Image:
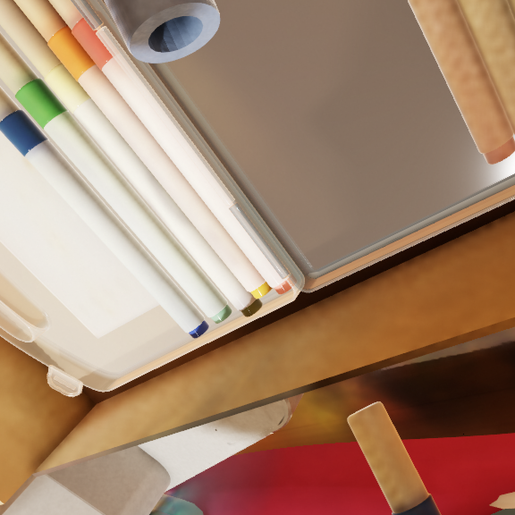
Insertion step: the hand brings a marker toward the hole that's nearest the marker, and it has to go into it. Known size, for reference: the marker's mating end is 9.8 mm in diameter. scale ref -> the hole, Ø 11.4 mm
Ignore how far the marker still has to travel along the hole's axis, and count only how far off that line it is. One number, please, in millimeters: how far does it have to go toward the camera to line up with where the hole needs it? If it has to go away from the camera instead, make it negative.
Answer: +9 mm
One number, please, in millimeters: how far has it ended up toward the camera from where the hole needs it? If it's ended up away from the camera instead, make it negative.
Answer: -9 mm
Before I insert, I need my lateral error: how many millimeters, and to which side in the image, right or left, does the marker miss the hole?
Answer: 2 mm, right
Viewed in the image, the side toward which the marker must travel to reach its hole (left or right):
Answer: Left
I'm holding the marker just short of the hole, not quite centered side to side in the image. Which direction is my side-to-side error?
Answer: Rightward.
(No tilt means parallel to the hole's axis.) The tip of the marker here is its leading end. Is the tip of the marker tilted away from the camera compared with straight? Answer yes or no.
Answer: yes
